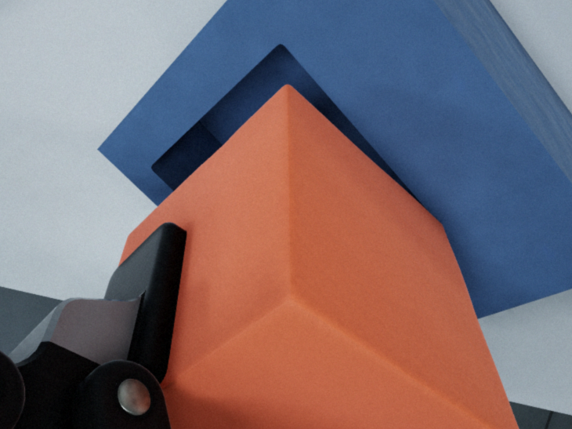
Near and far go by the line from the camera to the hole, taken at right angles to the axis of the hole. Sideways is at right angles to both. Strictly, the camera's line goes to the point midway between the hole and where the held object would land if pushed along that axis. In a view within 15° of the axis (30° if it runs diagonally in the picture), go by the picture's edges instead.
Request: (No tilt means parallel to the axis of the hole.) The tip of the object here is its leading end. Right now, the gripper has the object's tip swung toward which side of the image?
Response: Left
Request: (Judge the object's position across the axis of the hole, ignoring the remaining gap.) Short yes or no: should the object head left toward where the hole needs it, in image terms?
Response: Yes
